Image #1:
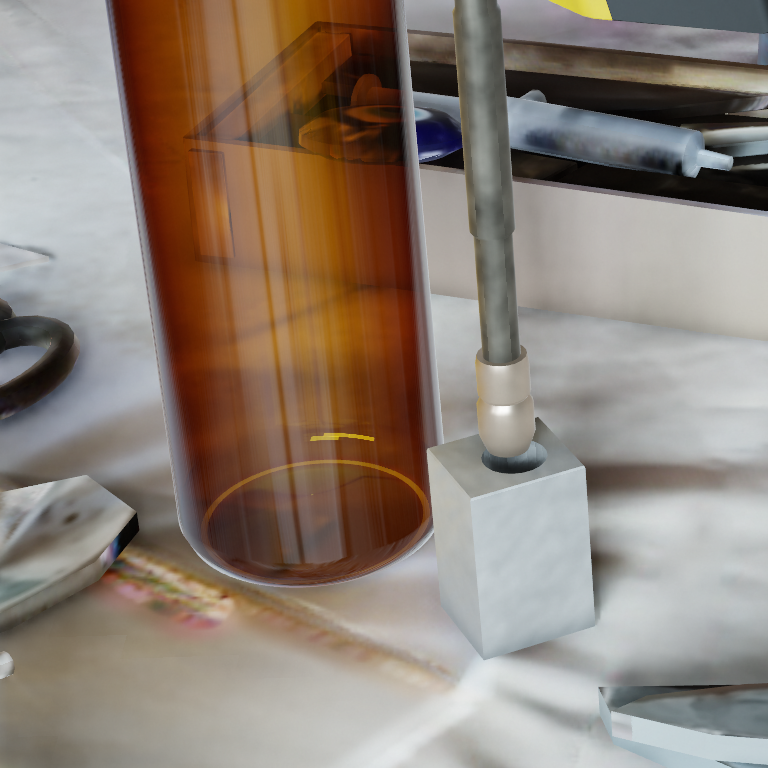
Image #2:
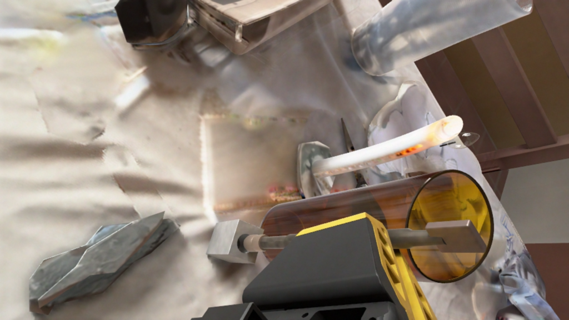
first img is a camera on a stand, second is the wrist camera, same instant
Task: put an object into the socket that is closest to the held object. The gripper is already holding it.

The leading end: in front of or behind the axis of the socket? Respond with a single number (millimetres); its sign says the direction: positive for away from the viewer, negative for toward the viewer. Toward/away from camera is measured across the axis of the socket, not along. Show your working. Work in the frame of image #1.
Image #1: leading end at [508, 450], socket at [514, 456]
Image #2: leading end at [248, 243], socket at [245, 243]
Let g be the gap along the axis, d the offset away from image #1's camera, and s the offset to the right in image #1
s ≈ -1.2 mm
In image #1 it looks 1.5 mm out along the axis: 0.85 g + 0.52 d = 1.5
In image #2 it looks 0.1 mm across the axis (down is positive): 0.66 d + 0.75 s = 0.1
Solving: g = 0.8 mm, d = 1.5 mm
Final answer: 1.5
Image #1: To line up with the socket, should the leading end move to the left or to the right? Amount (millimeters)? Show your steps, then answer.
Leading end at [508, 450], socket at [514, 456]
Gap along the axis ≈ 0.9 mm
Pushed straight in, it lands at [508, 453]
Its miss has a component of 5.3 px to the left
Scale that way ≈ 4.32 px/mm
Offset = 5.3 / 4.32 = 1.2 mm
Final answer: Right, 1.2 mm
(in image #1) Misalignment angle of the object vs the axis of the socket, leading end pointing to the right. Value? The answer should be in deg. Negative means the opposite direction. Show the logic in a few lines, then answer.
Leading end at [508, 450]
50 mm back along its center line: [494, 259]
If it were straight, that would be at [493, 259]
The difference has a component of 0.8 px to the right
At about 4.47 px/mm, that's 0.8 / 4.47 = 0.2 mm
Its tail end leans asin(0.2 / 50) = 0° that way
Final answer: 0
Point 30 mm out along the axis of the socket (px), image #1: [505, 343]
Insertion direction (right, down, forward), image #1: [0.09, 0.86, 0.50]
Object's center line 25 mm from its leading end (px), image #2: [264, 242]
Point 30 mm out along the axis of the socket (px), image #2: [265, 242]
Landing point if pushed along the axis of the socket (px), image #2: [247, 243]
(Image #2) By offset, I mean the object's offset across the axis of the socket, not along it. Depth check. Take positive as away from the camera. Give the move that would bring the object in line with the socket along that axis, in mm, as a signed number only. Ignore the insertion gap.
-1.9
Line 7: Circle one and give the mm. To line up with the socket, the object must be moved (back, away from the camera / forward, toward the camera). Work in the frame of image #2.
Forward, toward the camera, 1.9 mm
